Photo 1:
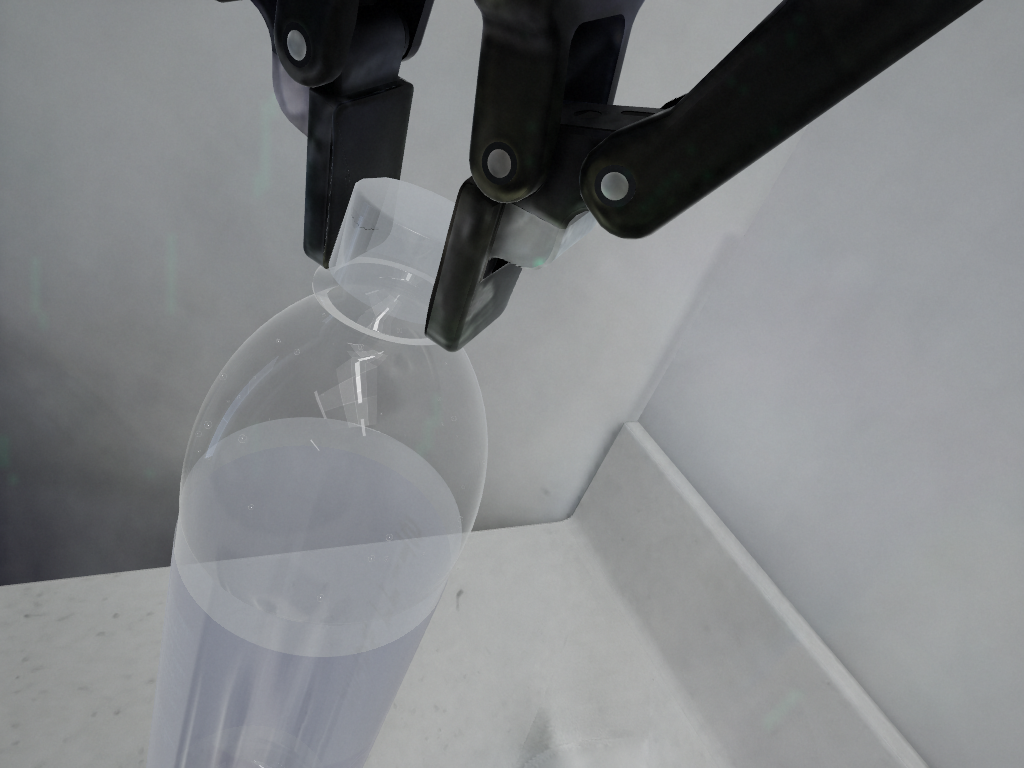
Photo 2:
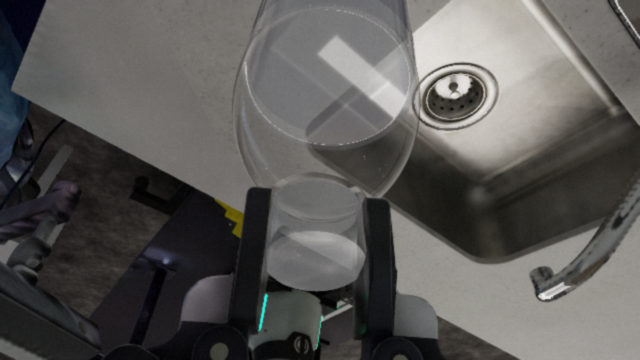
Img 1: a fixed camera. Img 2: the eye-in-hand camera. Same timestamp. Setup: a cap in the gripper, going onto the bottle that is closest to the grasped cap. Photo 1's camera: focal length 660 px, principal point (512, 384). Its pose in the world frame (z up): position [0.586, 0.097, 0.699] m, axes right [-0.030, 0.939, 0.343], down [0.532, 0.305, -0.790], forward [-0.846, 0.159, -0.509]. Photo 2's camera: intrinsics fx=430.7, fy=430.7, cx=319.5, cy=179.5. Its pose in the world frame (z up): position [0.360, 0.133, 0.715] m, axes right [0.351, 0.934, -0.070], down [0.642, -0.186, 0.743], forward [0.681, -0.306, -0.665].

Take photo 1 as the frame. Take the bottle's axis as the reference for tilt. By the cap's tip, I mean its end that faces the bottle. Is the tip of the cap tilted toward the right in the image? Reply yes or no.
no

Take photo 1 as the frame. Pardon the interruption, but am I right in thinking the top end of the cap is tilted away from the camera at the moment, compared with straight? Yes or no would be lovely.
Yes

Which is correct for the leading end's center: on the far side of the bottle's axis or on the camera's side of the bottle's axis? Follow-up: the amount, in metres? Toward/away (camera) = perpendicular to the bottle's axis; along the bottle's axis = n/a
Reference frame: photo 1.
Far side, 0.0006 m
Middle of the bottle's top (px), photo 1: (393, 293)
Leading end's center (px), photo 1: (397, 286)
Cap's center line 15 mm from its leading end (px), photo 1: (423, 222)
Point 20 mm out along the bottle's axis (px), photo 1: (419, 206)
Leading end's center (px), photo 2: (316, 215)
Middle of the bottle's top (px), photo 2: (316, 212)
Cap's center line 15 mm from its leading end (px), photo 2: (315, 255)
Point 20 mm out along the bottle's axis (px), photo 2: (310, 269)
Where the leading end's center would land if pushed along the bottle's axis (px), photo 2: (316, 211)
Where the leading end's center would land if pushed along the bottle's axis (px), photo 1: (396, 292)

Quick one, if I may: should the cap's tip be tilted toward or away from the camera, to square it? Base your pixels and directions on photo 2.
Toward

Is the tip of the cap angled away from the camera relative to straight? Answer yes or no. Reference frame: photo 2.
yes
